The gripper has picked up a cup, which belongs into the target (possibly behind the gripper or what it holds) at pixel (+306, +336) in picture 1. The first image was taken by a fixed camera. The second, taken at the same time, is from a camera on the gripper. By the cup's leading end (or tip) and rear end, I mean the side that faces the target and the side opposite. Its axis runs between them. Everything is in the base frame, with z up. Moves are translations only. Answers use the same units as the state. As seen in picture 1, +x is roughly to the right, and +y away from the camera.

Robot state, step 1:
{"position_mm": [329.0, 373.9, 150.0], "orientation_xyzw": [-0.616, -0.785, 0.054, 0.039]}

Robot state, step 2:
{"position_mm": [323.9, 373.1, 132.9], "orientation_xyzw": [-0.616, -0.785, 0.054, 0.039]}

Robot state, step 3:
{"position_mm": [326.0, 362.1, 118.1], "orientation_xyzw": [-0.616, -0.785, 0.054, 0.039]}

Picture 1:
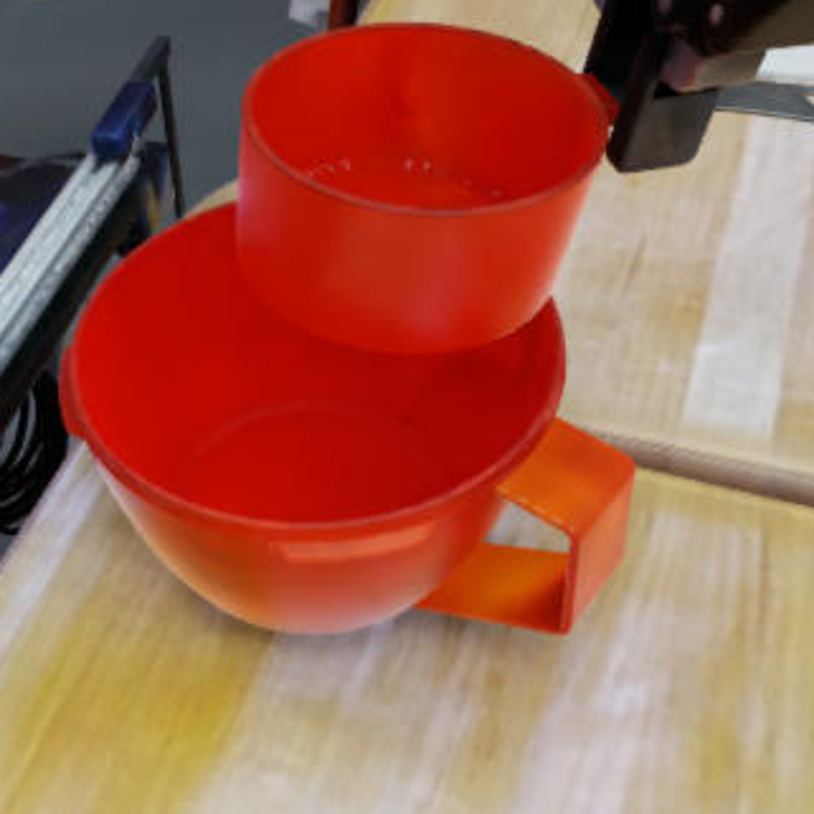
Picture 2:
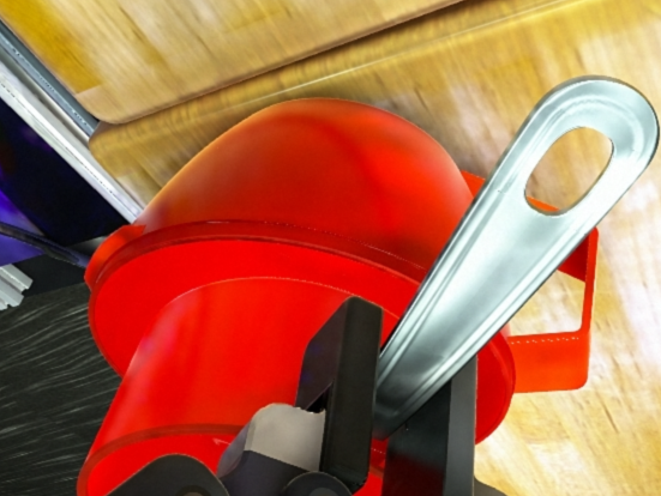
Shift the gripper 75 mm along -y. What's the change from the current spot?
[0.0, -75.0, 0.0]

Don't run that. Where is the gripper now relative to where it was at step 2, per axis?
[2.1, -11.0, -14.8]

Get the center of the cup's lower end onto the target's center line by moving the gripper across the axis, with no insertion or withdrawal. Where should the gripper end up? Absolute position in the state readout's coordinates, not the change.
[301.9, 348.2, 118.1]
